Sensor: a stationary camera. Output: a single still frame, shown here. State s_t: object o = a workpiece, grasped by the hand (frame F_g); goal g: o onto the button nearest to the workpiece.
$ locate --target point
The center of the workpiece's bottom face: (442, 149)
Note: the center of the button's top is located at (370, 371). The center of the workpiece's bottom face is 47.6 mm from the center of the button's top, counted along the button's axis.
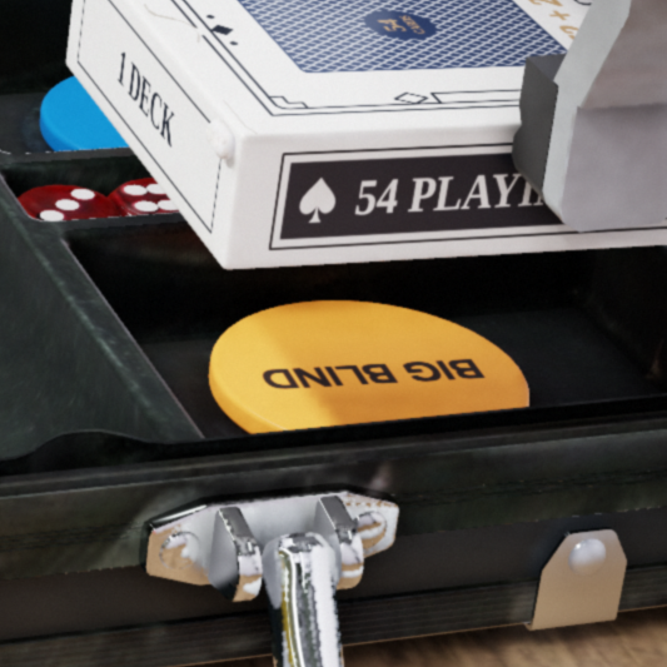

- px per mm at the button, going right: 6.6
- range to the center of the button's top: 47.8 cm
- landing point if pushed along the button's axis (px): (398, 449)

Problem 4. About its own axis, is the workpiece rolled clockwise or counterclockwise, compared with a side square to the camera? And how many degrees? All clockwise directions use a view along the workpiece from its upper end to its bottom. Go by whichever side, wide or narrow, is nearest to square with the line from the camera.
28.2° counterclockwise

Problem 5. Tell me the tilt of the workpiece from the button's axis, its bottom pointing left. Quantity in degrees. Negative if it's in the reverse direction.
1.4

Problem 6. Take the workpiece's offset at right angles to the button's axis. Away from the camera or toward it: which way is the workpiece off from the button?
toward

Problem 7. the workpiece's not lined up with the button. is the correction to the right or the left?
to the left

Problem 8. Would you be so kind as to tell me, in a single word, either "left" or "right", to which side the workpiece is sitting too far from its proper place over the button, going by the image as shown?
right

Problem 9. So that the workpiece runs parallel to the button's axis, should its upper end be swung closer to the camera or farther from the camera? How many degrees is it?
0.3° farther
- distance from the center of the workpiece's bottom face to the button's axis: 24 mm
